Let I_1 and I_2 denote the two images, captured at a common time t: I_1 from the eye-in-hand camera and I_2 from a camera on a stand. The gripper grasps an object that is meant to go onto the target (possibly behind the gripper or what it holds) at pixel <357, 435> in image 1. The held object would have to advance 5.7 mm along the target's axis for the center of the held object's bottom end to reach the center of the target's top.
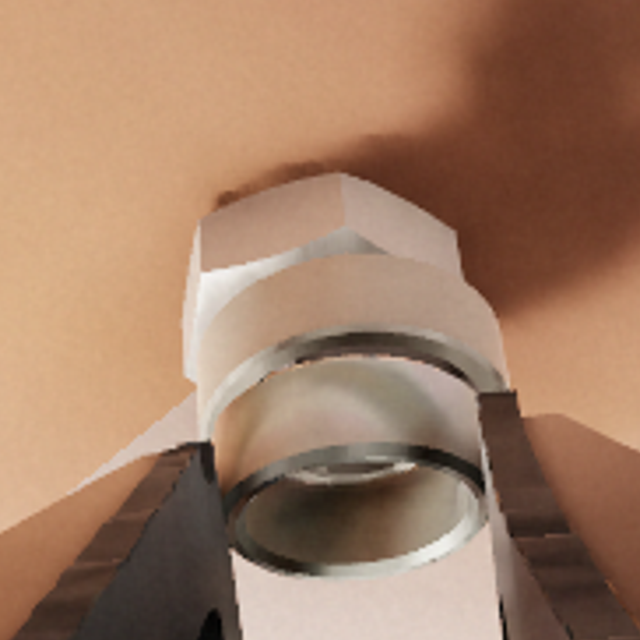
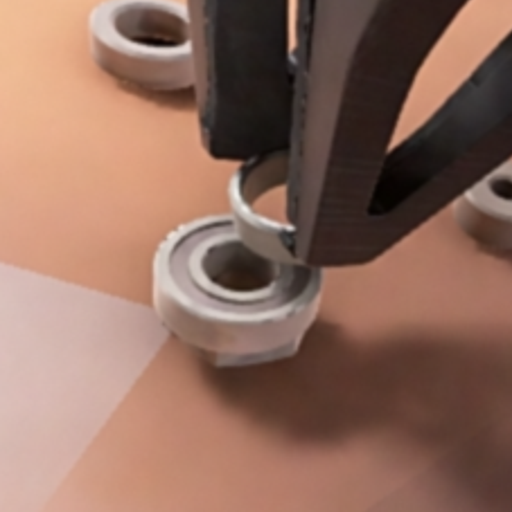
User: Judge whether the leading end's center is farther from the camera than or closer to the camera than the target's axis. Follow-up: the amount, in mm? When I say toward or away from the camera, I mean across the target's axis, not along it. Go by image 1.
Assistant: closer, 8.3 mm
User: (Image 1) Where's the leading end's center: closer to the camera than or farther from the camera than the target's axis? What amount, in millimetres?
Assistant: closer, 8.3 mm
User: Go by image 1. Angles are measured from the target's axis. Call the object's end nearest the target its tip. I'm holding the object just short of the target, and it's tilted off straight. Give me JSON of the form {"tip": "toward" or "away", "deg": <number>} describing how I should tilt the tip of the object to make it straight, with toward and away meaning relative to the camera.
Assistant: {"tip": "away", "deg": 9}
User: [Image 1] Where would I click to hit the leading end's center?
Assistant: (348, 423)
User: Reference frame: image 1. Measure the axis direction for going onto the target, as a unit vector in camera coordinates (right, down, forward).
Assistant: [-0.08, -0.68, 0.73]
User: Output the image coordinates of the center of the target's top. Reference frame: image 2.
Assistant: (242, 264)
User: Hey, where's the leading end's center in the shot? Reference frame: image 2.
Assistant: (302, 220)
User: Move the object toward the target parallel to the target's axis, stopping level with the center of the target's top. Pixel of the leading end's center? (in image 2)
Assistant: (298, 248)
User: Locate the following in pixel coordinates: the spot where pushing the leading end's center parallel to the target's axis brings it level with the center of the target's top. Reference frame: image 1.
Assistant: (343, 355)
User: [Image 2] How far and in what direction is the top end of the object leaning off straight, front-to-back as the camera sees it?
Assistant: 5° toward the camera
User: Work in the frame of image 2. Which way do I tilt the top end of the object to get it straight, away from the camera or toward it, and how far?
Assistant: Away from the camera, 5 degrees
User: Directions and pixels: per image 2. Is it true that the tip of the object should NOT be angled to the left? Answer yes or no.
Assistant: no
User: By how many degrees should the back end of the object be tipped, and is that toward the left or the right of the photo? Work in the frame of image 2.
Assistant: 8°, toward the right.
